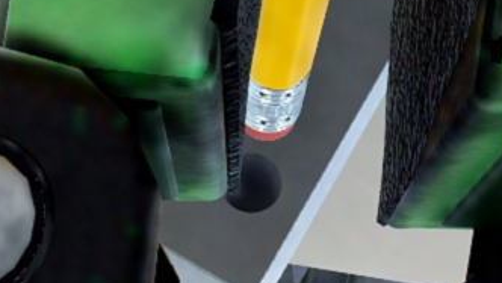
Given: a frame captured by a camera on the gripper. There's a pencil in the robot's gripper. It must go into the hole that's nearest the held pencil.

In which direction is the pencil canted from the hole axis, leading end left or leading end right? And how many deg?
0.9° right
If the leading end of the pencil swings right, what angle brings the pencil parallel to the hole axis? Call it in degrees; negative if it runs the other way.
-0.9
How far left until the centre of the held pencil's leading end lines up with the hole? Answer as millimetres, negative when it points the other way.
-0.1
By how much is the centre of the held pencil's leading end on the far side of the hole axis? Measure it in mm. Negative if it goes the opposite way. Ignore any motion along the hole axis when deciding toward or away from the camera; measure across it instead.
-2.0
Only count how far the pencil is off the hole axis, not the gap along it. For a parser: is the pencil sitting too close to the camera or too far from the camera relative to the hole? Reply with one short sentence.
It is too close to the camera.
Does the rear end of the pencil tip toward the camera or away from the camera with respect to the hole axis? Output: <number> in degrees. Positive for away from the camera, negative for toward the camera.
-0.3
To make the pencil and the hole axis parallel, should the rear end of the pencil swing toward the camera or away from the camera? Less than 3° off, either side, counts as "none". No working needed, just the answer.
none
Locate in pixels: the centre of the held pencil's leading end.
[266, 115]
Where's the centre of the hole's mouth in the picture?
[250, 182]
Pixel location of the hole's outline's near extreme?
[243, 212]
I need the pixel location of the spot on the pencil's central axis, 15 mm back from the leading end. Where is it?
[276, 64]
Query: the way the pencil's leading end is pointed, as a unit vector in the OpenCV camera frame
[-0.06, 0.41, 0.91]
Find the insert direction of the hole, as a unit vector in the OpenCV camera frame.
[-0.08, 0.41, 0.91]
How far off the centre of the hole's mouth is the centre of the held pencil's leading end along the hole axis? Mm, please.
30.9 mm
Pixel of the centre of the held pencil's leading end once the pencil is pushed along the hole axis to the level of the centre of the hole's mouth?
[246, 196]
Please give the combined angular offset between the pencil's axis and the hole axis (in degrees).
1.0
